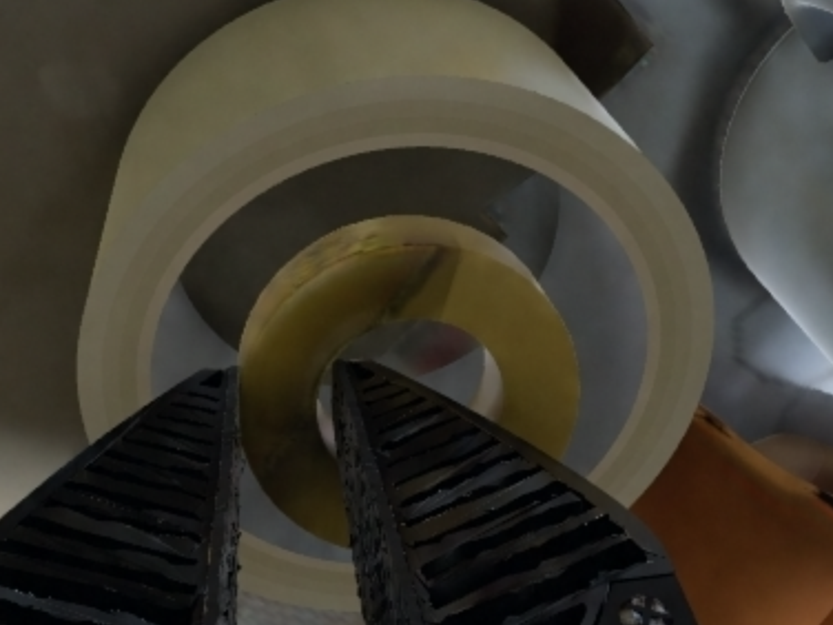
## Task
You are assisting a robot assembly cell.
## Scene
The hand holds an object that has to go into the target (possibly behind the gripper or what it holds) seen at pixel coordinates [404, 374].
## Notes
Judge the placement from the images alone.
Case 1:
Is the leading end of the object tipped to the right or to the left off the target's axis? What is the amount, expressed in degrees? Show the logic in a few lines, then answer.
Leading end at (398, 364)
10 mm back along its center line: (410, 400)
If it were straight, that would be at (409, 408)
The difference has a component of 2.4 px to the right
At about 7.3 px/mm, that's 2.4 / 7.3 = 0.3 mm
Its rear end leans asin(0.3 / 10) = 2° that way, so its leading end points to the left
So: left, 2°

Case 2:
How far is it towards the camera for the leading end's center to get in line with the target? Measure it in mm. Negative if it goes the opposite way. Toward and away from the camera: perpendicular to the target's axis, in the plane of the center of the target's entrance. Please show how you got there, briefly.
Leading end at (398, 364), target at (404, 374)
Gap along the axis ≈ 3.8 mm
Pushed straight in, it lands at (395, 348)
Its miss has a component of 26.9 px nearer to the camera
Scale that way ≈ 5.46 px/mm
Offset = 26.9 / 5.46 = 4.9 mm
So: -4.9

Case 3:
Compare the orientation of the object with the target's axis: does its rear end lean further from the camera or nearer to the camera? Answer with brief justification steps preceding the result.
Leading end at (398, 364)
10 mm back along its center line: (410, 400)
If it were straight, that would be at (409, 408)
The difference has a component of 7.5 px nearer to the camera
At about 5.87 px/mm, that's 7.5 / 5.87 = 1.3 mm
Its rear end leans asin(1.3 / 10) = 7° that way, so its leading end points further from the camera
So: nearer
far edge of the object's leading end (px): (432, 498)
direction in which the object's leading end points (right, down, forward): [-0.11, -0.25, 0.96]
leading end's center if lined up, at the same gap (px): (408, 390)
